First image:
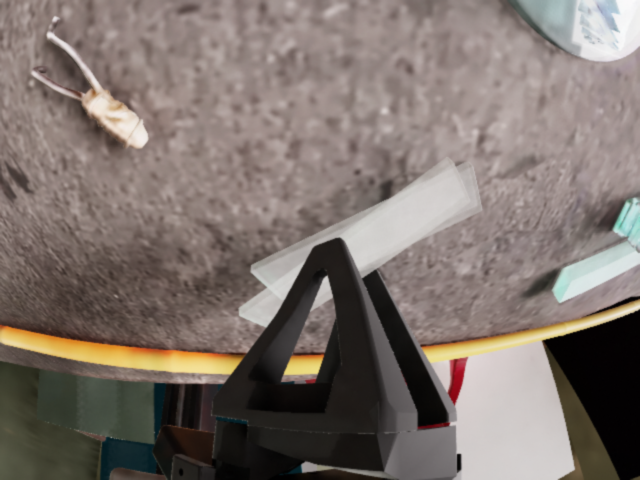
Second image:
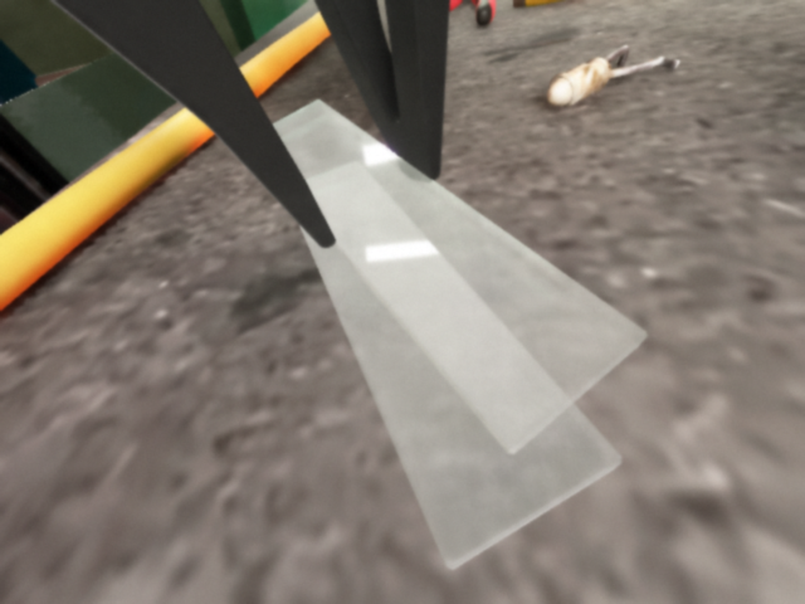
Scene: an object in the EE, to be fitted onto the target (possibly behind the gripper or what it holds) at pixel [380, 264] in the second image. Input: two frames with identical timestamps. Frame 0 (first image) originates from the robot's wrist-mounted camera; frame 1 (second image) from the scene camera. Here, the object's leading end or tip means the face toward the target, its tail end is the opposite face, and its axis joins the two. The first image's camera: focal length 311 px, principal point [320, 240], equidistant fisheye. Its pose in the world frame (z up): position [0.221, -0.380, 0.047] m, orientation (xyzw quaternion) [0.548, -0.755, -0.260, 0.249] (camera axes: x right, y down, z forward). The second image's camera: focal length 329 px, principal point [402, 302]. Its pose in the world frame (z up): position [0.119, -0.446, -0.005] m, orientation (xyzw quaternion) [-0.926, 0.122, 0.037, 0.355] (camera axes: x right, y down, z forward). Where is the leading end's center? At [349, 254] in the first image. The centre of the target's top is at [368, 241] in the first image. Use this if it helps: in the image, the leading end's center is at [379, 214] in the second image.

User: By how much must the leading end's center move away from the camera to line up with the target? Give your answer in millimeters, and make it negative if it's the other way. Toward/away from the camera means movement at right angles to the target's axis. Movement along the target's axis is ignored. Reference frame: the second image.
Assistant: -10
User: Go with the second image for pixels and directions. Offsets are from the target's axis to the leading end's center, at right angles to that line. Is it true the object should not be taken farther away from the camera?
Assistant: Yes
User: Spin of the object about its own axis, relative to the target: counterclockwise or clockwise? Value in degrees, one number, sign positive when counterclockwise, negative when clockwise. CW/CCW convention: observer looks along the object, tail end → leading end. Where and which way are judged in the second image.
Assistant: 9
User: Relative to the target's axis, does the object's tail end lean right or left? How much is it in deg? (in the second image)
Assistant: left, 4°
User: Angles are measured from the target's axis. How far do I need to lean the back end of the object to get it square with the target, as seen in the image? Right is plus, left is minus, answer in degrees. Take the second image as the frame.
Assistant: 4°
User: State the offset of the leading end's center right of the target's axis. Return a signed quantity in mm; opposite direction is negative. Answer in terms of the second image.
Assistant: 3
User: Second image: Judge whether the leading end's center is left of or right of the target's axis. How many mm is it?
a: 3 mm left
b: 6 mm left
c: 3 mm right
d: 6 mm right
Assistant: c
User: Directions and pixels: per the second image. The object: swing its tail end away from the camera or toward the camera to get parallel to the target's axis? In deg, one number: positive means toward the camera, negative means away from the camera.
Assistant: -8
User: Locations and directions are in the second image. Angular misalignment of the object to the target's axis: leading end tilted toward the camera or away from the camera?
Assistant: away
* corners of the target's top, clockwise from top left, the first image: [248, 271], [473, 164], [483, 211], [281, 301]
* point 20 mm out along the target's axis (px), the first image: [377, 272]
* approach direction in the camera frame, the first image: [-0.09, -0.67, 0.74]
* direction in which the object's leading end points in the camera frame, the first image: [-0.24, -0.67, 0.70]
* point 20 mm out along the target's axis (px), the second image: [361, 193]
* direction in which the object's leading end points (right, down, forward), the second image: [0.19, 0.53, 0.83]
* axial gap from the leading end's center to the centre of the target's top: 8 mm
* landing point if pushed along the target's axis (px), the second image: [385, 238]
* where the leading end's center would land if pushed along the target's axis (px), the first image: [346, 243]
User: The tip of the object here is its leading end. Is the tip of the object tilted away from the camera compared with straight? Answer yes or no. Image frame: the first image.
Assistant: no
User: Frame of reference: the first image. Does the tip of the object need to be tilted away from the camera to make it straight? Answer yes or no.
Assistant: yes
